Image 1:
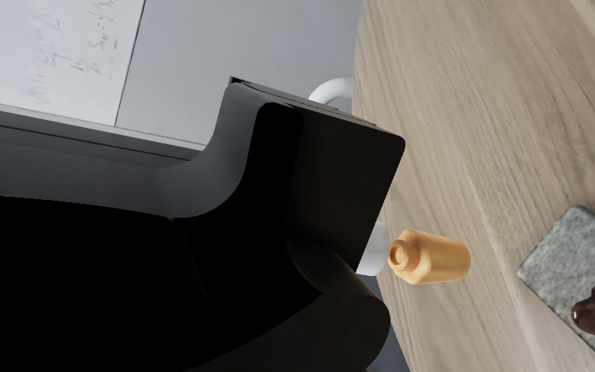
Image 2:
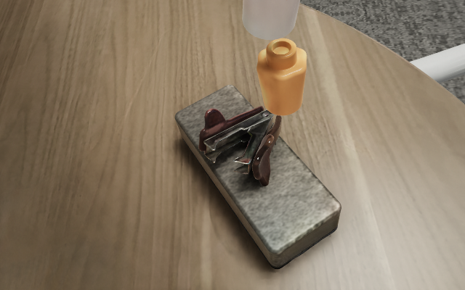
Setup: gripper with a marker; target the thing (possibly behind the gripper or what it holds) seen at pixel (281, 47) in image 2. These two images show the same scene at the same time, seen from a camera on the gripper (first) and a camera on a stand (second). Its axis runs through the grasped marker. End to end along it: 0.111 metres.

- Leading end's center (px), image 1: [375, 248]
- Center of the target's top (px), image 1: [396, 254]
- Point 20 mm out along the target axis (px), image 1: [350, 251]
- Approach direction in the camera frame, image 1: [0.87, 0.15, 0.47]
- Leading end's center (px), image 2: [268, 19]
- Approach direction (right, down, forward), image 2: [0.12, 0.57, 0.81]
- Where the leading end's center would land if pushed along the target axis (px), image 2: [270, 48]
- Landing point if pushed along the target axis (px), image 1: [404, 251]
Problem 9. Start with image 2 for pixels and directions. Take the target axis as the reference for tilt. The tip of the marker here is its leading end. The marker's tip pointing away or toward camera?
away
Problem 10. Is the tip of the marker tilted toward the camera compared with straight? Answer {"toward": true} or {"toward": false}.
{"toward": false}
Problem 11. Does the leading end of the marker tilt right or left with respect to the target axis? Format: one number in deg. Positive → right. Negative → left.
-8
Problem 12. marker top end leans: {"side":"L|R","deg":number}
{"side":"R","deg":8}
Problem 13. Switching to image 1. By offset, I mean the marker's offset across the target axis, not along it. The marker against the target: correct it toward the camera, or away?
away
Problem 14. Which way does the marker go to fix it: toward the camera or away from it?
Away from the camera, 4 mm.
